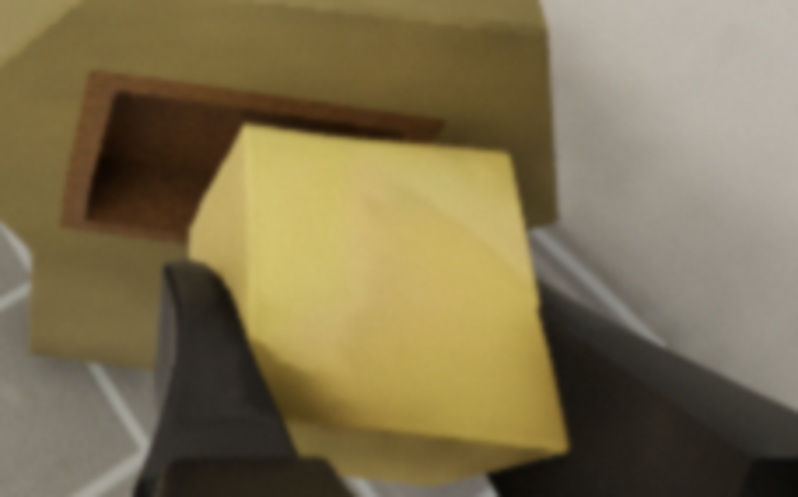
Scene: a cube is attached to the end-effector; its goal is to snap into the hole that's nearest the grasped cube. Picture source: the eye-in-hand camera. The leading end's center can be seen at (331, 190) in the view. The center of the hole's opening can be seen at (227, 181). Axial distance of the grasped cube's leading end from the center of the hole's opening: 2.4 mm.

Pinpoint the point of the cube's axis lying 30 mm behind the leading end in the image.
(355, 414)
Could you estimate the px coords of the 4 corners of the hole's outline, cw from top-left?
(114, 90), (417, 128), (314, 251), (81, 221)
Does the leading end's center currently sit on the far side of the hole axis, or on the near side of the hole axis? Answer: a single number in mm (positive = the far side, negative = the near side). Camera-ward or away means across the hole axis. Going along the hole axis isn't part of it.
-1
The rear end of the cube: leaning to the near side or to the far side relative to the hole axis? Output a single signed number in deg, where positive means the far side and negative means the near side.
4
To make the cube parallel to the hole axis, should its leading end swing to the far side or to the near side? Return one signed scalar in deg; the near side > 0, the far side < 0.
-4
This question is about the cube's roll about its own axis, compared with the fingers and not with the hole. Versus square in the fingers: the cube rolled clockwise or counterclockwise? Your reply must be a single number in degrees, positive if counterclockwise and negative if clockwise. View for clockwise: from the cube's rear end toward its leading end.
0
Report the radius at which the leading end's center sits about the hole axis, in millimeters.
15 mm
